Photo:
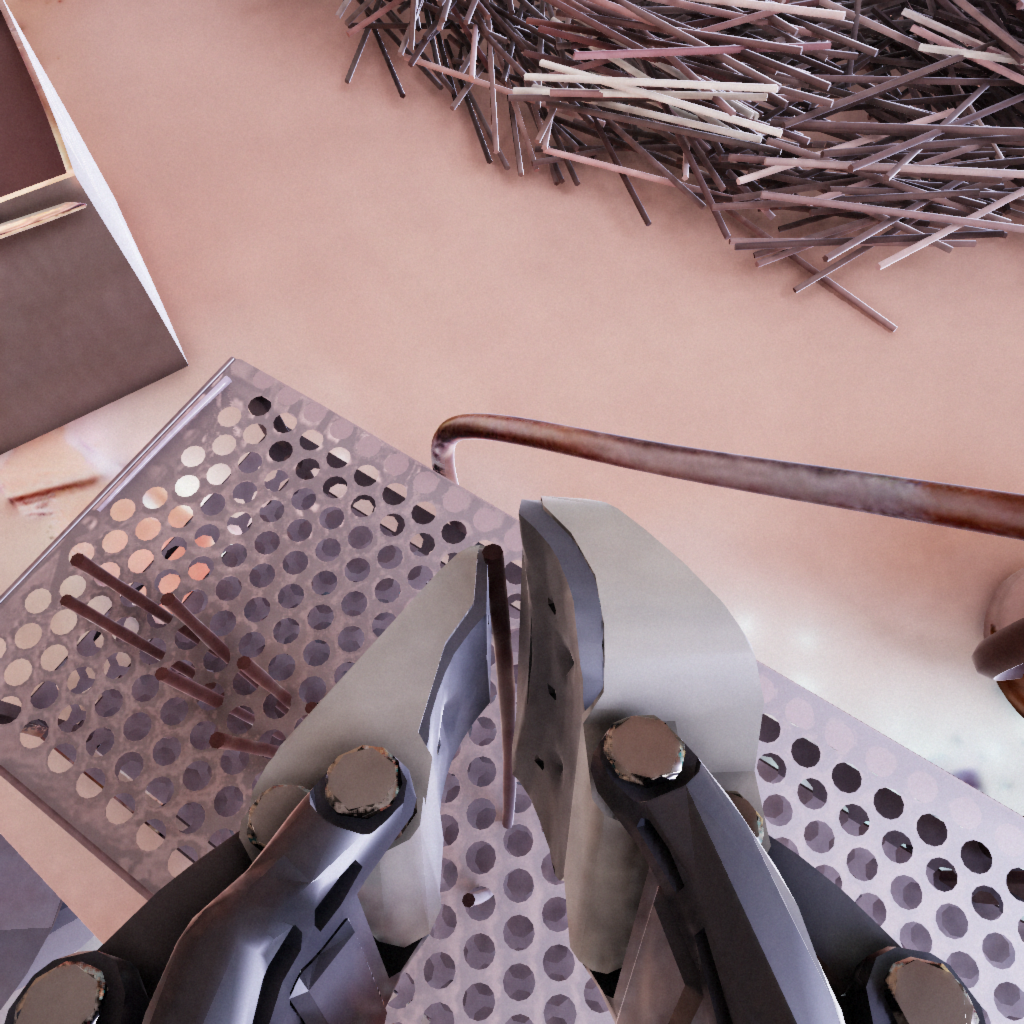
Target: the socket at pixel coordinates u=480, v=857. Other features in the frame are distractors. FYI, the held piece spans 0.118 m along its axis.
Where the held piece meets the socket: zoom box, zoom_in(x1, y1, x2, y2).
zoom_in(450, 760, 610, 920)
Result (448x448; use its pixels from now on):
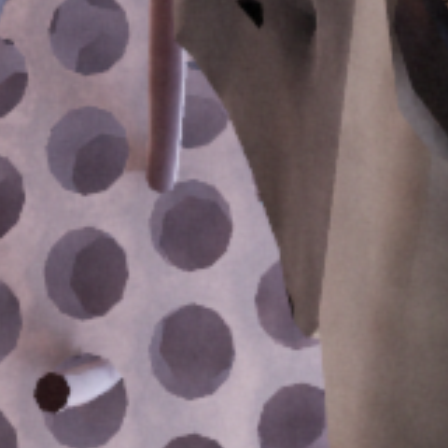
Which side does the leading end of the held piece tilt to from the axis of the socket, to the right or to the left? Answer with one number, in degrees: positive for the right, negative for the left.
0
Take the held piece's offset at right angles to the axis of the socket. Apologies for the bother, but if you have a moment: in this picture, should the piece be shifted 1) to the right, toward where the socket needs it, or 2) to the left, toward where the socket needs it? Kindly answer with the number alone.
2
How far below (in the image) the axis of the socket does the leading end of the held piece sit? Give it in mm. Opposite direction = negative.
-8.1
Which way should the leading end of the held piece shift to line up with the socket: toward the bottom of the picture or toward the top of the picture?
Down
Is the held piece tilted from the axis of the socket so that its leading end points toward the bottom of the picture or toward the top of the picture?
Down
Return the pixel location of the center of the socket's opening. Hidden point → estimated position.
(86, 273)
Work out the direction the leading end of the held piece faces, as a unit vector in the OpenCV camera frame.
[0.01, 0.65, 0.76]
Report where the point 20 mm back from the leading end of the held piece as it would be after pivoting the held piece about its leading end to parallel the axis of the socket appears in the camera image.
(155, 166)
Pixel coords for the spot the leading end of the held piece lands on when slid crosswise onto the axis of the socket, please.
(83, 272)
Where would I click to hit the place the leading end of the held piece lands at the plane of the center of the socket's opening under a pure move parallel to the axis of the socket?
(162, 180)
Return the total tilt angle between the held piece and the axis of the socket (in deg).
16
